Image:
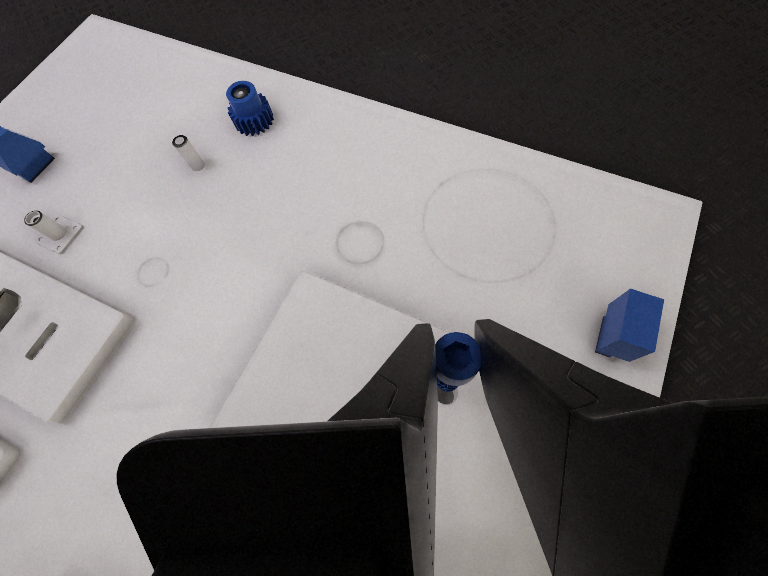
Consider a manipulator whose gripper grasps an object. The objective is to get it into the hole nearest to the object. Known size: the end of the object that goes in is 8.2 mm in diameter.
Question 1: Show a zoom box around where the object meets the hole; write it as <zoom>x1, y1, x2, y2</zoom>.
<zoom>410, 340, 510, 440</zoom>
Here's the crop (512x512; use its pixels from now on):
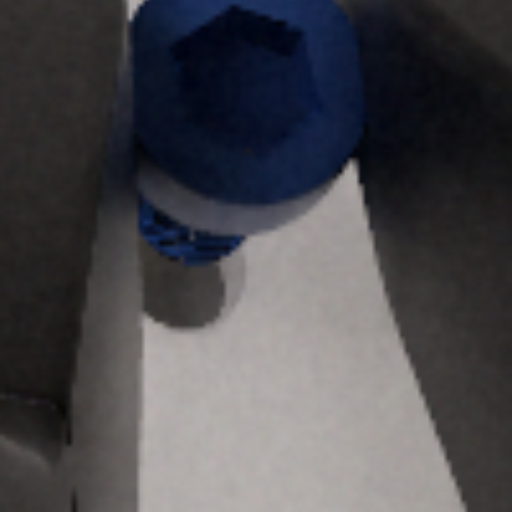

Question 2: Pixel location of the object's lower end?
(191, 197)

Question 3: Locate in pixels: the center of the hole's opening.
(183, 266)

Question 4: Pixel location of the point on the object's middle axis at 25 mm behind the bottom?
(238, 92)

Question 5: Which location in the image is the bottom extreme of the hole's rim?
(186, 330)

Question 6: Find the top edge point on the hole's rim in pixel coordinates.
(179, 203)

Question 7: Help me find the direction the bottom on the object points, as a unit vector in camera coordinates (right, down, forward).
[0.05, 0.42, 0.91]

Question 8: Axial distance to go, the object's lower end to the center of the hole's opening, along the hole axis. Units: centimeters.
Unclear when looking along the axis: probably 2 to 3.7 cm. A side view would settle it.

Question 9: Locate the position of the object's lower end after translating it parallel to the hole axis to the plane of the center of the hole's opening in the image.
(161, 252)

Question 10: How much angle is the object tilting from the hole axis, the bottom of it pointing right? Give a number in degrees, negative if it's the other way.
-1

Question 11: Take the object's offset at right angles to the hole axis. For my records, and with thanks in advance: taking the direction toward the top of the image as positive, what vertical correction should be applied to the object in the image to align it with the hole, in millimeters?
-1 mm

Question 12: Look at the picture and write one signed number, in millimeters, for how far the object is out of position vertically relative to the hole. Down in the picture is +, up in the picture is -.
-1 mm

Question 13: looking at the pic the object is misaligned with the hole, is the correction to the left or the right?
to the right

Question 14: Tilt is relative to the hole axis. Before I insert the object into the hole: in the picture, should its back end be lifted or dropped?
Dropped

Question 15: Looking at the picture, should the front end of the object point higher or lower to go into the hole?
higher
